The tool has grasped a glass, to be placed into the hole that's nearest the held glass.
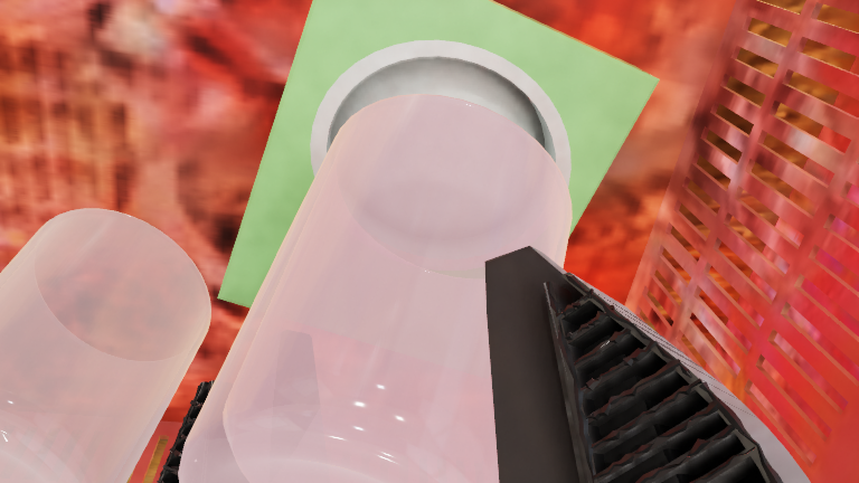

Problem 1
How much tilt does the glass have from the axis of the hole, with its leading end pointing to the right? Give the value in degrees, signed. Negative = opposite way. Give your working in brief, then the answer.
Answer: Leading end at (448, 196)
50 mm back along its center line: (400, 341)
If it were straight, that would be at (473, 298)
The difference has a component of 83.4 px to the left
At about 5.08 px/mm, that's 83.4 / 5.08 = 16.4 mm
Its rear end leans asin(16.4 / 50) = 19° that way, so its leading end points to the right
So: 19
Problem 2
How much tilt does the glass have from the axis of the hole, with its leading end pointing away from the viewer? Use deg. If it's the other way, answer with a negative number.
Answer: -10
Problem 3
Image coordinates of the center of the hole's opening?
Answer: (443, 165)
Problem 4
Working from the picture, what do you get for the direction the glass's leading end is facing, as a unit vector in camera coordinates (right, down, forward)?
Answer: [0.22, -0.64, 0.74]
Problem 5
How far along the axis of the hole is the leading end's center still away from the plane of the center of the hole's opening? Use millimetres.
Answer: 23.1 mm
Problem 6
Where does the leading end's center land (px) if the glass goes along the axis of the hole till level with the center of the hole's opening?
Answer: (441, 166)
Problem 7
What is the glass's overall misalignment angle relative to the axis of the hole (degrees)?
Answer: 22
